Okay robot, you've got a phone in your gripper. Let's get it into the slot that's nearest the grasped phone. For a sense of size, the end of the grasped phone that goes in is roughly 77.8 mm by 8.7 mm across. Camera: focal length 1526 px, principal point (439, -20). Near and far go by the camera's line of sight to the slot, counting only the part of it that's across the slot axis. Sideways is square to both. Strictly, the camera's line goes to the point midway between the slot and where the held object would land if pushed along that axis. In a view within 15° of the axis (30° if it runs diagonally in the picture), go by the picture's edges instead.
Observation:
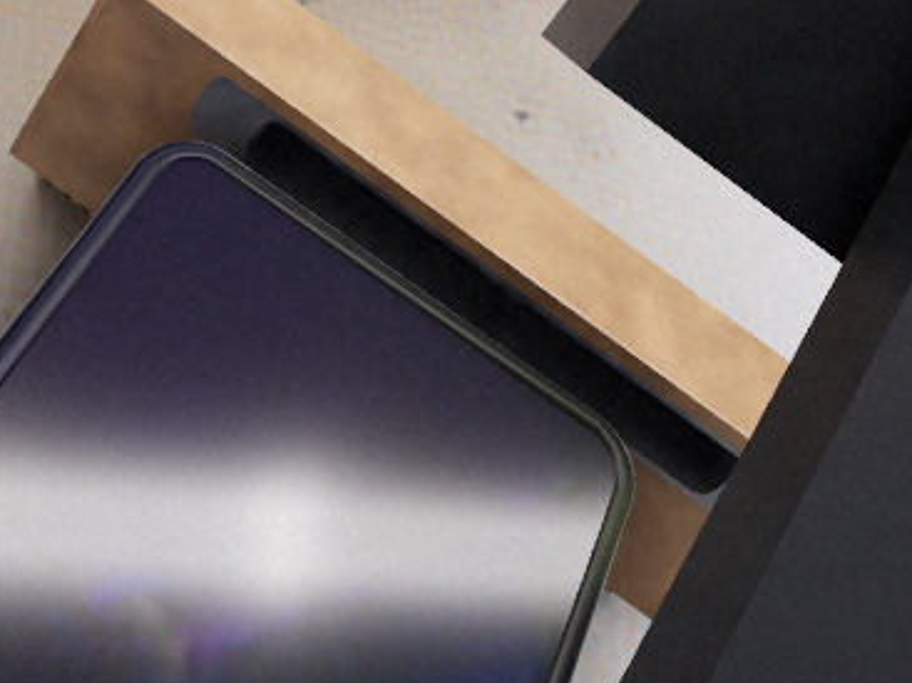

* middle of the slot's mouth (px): (489, 310)
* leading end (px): (404, 294)
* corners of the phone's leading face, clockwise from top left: (202, 128), (631, 431), (597, 453), (181, 160)
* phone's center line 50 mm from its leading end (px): (227, 625)
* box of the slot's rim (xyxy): [237, 115, 746, 500]
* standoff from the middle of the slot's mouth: 2.9 mm
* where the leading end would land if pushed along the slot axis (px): (411, 282)
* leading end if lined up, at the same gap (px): (483, 323)
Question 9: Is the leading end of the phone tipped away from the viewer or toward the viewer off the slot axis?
toward
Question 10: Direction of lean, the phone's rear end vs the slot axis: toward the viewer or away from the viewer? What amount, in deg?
away, 13 degrees
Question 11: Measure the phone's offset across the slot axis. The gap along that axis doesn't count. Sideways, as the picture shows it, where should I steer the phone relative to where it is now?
Further right
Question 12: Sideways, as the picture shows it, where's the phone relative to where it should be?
Too far left
